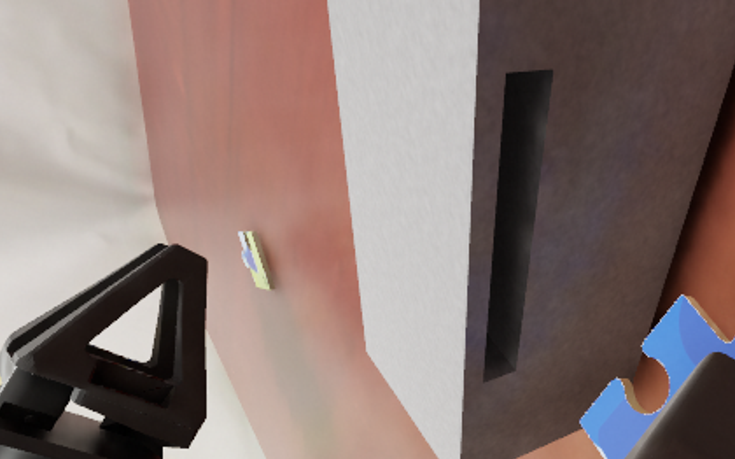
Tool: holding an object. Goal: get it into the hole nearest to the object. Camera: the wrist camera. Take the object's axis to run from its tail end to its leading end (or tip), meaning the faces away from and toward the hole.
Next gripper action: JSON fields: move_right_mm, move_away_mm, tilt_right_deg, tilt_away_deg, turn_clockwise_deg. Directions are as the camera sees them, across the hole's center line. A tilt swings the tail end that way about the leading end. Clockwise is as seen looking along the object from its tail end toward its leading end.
{"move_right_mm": -3.3, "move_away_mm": -21.1, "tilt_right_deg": 3, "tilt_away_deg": 0, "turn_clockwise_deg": -27}
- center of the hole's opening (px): (511, 254)
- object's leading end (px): (632, 361)
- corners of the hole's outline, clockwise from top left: (505, 73), (553, 68), (515, 371), (482, 383)
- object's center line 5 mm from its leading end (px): (649, 383)
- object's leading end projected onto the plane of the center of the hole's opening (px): (583, 304)
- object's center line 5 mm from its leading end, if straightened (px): (650, 382)
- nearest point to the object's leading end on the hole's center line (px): (567, 320)
